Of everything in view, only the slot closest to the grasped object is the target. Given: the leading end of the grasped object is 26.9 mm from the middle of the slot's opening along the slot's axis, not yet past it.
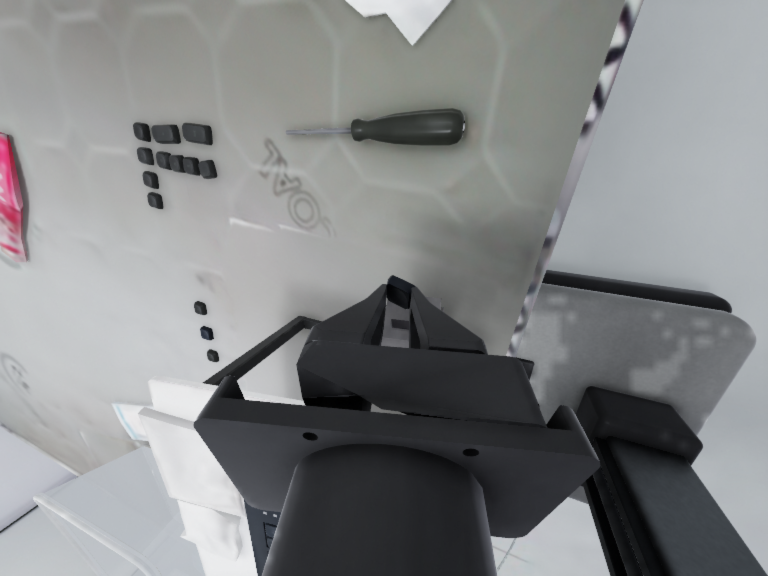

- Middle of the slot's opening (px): [403, 324]
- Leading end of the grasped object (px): [399, 303]
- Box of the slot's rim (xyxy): [390, 318, 417, 330]
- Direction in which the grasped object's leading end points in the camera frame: [-0.01, 0.66, 0.75]
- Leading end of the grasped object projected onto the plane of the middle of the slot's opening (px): [400, 324]
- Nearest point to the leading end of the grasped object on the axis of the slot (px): [402, 302]

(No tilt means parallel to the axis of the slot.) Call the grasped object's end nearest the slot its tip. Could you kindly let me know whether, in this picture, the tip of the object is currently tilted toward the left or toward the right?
The tip is tilted toward the left.

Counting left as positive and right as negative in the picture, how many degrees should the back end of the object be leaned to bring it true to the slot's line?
5°

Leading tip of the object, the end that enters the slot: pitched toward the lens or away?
Toward the lens

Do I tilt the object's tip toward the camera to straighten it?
No.

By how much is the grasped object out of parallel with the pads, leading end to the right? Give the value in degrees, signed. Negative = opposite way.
0

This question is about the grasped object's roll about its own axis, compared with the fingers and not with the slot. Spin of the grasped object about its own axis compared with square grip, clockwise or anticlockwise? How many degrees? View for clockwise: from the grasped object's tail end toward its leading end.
Clockwise, 29°

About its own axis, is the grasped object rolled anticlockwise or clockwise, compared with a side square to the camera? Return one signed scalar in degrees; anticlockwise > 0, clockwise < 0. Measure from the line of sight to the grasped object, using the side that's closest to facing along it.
-28

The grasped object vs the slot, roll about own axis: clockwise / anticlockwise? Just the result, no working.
Clockwise

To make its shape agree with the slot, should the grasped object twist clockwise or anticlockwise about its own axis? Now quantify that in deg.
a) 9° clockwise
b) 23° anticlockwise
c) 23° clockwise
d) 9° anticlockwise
b
